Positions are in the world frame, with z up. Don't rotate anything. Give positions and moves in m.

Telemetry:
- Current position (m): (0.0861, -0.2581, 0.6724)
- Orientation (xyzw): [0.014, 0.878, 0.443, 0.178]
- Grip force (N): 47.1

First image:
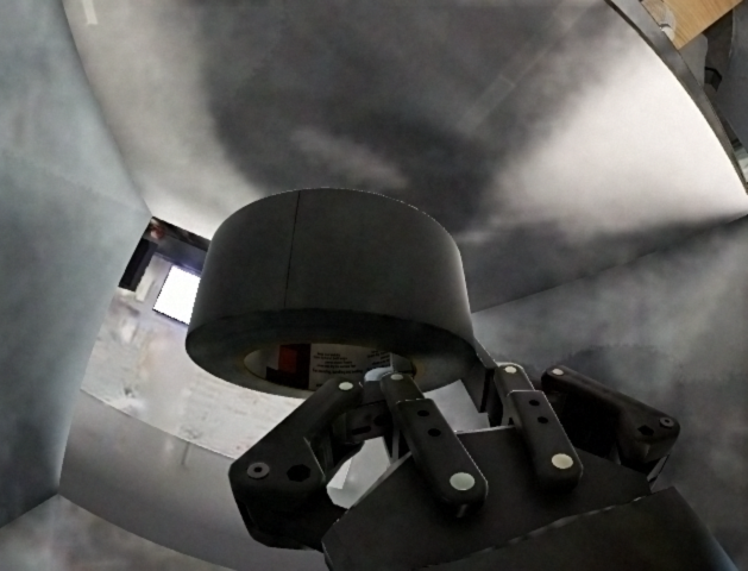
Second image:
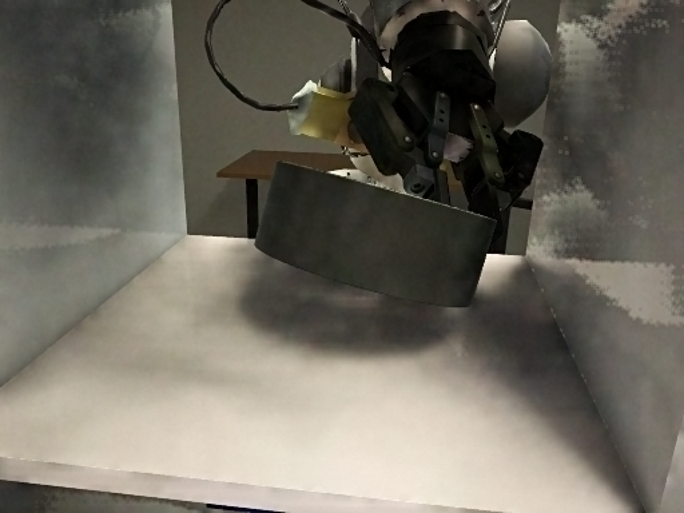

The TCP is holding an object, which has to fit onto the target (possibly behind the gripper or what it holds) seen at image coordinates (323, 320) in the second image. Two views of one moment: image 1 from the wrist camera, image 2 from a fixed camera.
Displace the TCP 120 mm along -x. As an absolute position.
(-0.0339, -0.2581, 0.6724)
